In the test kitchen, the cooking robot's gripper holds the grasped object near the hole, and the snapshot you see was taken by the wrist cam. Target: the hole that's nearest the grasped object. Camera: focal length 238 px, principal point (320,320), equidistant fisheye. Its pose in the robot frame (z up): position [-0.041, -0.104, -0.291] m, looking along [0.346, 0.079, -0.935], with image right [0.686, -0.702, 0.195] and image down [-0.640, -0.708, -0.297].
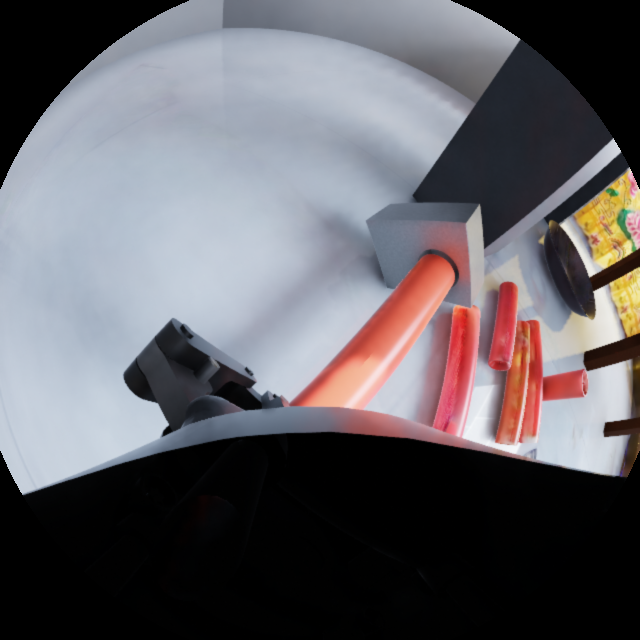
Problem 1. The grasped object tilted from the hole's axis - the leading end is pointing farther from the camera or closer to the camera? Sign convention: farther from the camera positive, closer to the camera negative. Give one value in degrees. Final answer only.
-1
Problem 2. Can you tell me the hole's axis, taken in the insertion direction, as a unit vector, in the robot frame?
[1.00, 0.00, 0.00]
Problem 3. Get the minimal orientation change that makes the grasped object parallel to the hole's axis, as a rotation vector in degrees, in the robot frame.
[0, 1, 0]
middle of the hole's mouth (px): (437,269)
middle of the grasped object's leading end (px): (436,271)
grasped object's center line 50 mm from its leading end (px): (411,304)
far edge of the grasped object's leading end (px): (428,282)
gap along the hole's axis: 0.5 mm
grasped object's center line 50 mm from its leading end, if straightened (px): (411,304)
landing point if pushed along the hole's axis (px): (436,271)
